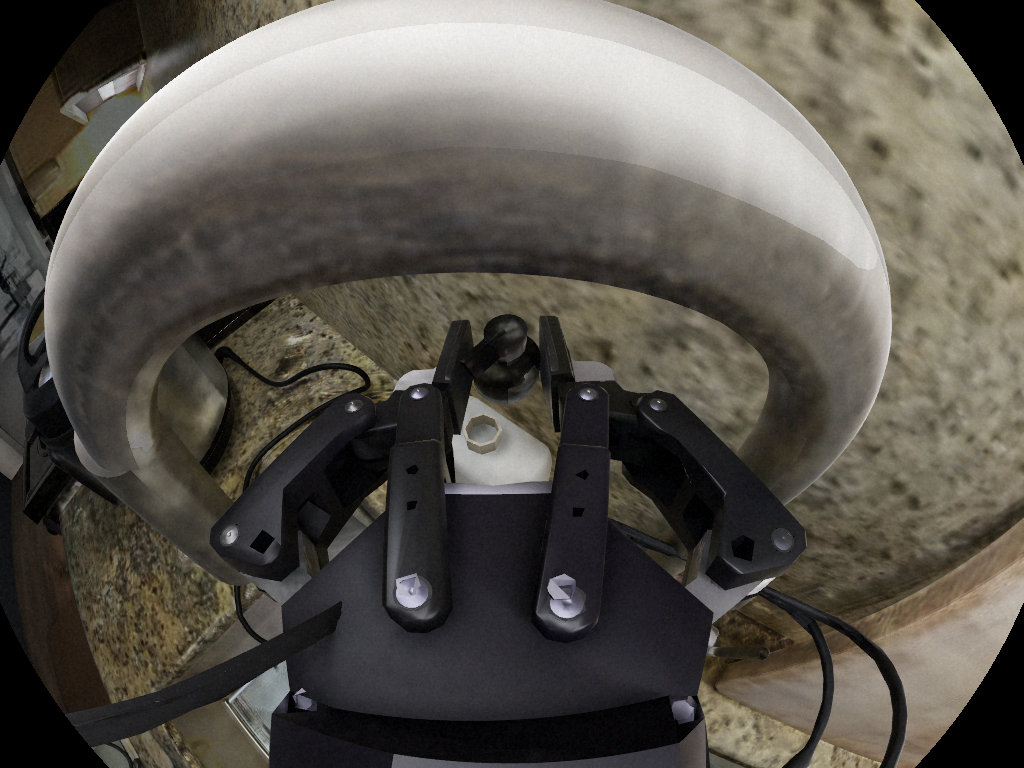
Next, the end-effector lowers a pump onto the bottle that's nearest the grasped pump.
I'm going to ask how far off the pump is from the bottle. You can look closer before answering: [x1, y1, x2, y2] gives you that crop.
[380, 290, 610, 520]
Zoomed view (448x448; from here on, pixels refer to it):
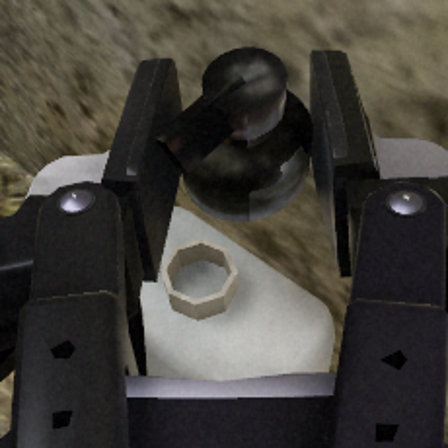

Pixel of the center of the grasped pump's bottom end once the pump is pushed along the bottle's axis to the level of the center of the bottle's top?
[250, 291]

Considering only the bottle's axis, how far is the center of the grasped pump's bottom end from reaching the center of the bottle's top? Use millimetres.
49.8 mm

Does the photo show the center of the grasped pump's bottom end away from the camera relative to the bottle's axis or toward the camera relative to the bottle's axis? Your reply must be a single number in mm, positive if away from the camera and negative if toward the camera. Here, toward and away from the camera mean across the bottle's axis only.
-7.5

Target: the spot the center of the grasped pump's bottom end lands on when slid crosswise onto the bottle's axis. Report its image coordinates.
[180, 144]

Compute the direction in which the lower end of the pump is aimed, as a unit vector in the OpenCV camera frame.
[0.00, 0.46, 0.89]

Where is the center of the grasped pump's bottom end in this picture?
[246, 167]

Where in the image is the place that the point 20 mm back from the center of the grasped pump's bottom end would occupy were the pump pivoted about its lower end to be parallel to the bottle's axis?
[243, 97]

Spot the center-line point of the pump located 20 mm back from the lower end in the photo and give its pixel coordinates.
[244, 112]

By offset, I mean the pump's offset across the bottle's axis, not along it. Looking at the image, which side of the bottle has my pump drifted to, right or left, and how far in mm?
Right, 12.7 mm

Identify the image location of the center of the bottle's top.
[198, 270]

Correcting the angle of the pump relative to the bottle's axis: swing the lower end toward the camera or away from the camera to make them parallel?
toward

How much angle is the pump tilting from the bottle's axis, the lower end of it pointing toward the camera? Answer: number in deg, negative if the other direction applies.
-10
